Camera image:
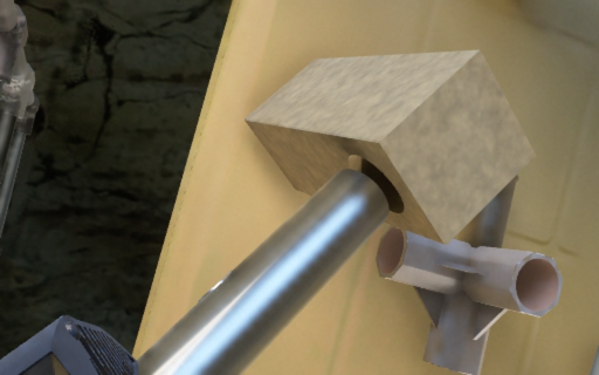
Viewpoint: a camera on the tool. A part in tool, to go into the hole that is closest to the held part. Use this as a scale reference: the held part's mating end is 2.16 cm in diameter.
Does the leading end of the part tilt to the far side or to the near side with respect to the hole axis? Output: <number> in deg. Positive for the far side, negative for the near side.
18.6
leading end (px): (361, 196)
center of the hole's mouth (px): (375, 184)
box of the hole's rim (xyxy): [348, 154, 404, 213]
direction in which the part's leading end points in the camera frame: [0.63, -0.57, 0.53]
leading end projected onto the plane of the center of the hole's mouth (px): (374, 183)
